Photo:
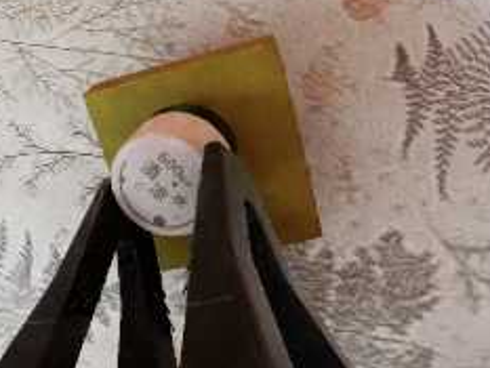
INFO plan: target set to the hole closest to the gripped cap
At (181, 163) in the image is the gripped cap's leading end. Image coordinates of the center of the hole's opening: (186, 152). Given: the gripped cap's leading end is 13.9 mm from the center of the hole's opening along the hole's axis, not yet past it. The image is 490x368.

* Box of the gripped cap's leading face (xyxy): [131, 112, 234, 210]
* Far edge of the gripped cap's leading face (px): (171, 207)
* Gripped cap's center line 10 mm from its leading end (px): (168, 179)
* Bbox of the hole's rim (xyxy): [136, 103, 237, 198]
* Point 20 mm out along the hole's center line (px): (179, 181)
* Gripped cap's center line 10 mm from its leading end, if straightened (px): (177, 178)
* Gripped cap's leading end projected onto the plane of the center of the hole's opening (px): (185, 145)
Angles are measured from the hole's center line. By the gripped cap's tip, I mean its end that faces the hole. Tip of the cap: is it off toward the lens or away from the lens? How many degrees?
Toward the lens, 4.4°
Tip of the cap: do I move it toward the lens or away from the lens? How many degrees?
Away from the lens, 4.4°
